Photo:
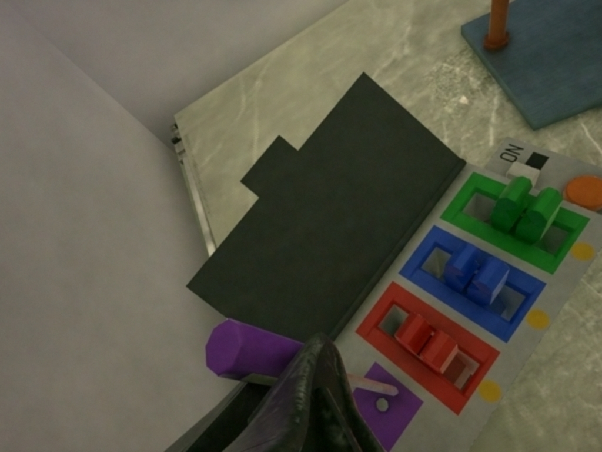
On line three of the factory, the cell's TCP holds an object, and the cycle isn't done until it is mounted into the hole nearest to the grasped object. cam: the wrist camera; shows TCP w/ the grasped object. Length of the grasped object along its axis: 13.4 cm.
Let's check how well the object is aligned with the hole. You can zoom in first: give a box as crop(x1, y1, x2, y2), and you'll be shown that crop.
crop(350, 352, 450, 452)
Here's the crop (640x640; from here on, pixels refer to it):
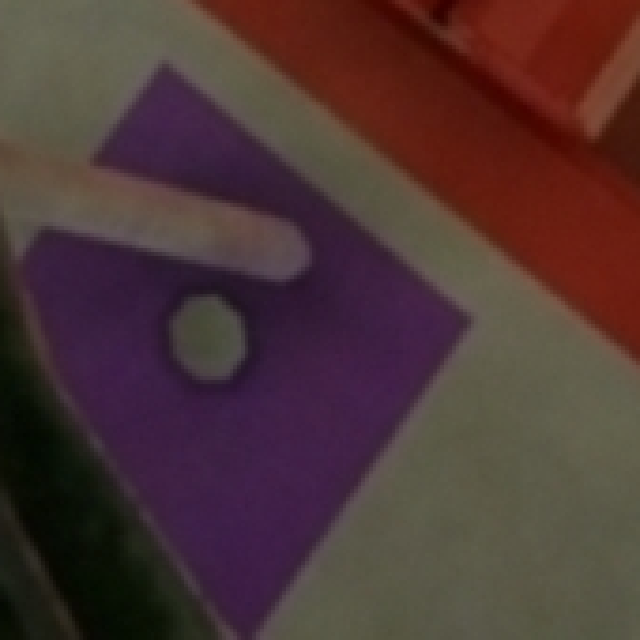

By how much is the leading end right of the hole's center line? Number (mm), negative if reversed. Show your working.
Leading end at [297, 254], hole at [203, 338]
Gap along the axis ≈ 3.2 mm
Pushed straight in, it lands at [302, 255]
Its miss has a component of 107.5 px right
Scale that way ≈ 11.07 px/mm
Offset = 107.5 / 11.07 = 9.7 mm
Answer: +9.7

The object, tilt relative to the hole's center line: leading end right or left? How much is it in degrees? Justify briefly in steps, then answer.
Leading end at [297, 254]
50 mm back along its center line: [17, 181]
If it were straight, that would be at [197, 229]
The difference has a component of 181.8 px left
At about 13.45 px/mm, that's 181.8 / 13.45 = 13.5 mm
Its tail end leans asin(13.5 / 50) = 16° that way, so its leading end points right
Answer: 16 degrees right

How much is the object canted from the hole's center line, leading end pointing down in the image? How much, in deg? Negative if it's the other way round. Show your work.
Leading end at [297, 254]
50 mm back along its center line: [17, 181]
If it were straight, that would be at [197, 229]
The difference has a component of 53.8 px up in the image
At about 14.87 px/mm, that's 53.8 / 14.87 = 3.6 mm
Its tail end leans asin(3.6 / 50) = 4° that way, so its leading end points down in the image
Answer: +4

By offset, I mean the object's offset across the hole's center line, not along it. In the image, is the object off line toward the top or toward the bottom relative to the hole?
Toward the top

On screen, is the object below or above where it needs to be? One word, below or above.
above

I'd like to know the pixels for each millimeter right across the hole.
11.0

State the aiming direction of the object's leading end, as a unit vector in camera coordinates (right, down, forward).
[0.60, 0.43, 0.68]
